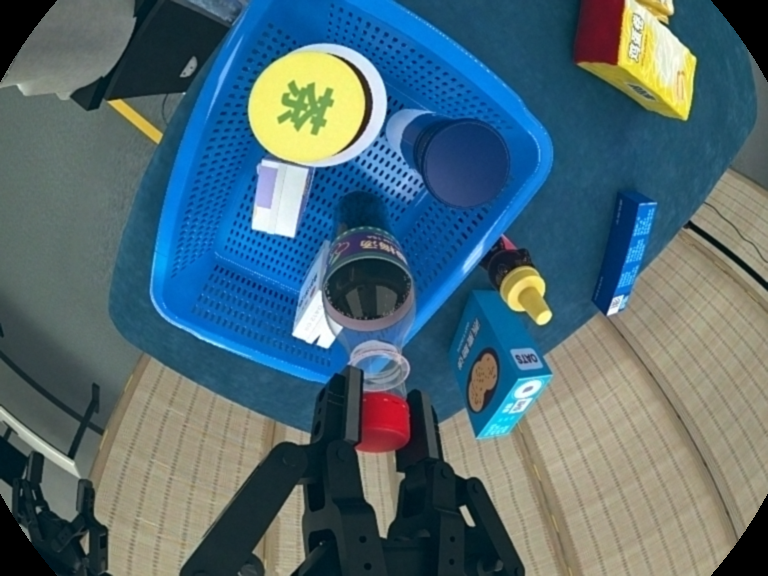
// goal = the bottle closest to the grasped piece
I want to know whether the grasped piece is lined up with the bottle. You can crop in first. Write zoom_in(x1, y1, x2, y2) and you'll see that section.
zoom_in(320, 360, 430, 470)
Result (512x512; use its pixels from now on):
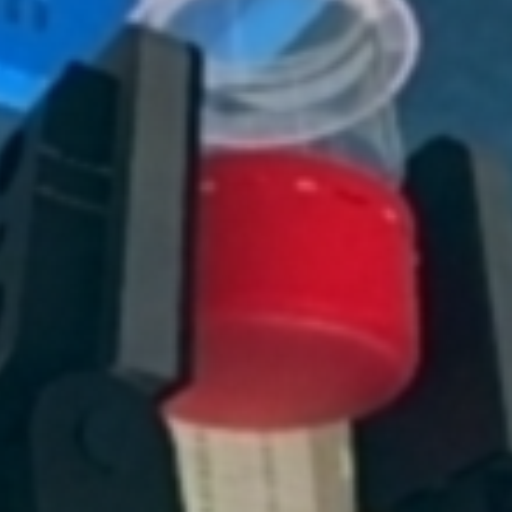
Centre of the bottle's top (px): (281, 185)
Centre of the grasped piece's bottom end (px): (260, 231)
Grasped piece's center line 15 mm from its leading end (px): (260, 363)
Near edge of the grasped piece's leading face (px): (249, 148)
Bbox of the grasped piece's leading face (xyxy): [108, 149, 411, 300]
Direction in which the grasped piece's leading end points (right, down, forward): [-0.01, -0.59, 0.81]
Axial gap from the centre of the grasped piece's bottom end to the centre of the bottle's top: 3.5 mm
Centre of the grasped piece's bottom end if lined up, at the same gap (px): (285, 214)
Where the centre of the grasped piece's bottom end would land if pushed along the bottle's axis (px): (257, 202)
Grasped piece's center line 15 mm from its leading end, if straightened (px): (274, 361)
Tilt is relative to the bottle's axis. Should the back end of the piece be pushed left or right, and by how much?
Right, 5°
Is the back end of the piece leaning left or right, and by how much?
Left, 5°
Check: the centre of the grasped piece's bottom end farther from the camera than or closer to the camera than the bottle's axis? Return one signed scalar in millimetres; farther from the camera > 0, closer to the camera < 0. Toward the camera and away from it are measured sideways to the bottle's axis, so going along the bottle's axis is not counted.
2.9
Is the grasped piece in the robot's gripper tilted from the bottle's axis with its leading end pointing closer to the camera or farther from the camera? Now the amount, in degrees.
0°
